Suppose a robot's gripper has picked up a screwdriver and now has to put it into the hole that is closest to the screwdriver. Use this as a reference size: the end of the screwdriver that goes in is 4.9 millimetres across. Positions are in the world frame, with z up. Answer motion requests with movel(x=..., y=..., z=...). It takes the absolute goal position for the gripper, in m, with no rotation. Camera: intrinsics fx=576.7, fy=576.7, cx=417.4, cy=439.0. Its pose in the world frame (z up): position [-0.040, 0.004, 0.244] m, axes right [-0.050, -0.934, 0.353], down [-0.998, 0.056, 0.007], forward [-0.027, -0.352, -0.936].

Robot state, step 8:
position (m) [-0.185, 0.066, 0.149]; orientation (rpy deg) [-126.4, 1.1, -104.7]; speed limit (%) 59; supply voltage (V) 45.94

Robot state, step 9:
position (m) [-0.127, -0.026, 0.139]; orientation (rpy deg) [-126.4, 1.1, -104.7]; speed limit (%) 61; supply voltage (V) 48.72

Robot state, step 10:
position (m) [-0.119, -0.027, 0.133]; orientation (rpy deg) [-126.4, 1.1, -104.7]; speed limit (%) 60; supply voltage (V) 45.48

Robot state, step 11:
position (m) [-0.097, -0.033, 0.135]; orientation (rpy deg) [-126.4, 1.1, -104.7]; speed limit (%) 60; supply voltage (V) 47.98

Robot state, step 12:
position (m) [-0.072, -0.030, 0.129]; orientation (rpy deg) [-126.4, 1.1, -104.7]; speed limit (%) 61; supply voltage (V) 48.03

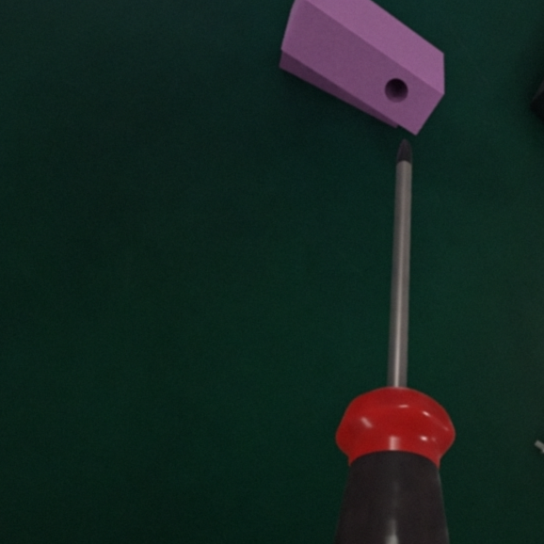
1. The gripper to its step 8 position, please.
movel(x=-0.185, y=0.066, z=0.149)
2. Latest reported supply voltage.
48.03 V
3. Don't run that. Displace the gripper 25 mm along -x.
movel(x=-0.097, y=-0.030, z=0.129)
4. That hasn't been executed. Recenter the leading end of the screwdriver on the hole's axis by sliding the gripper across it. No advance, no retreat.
movel(x=-0.072, y=-0.026, z=0.128)
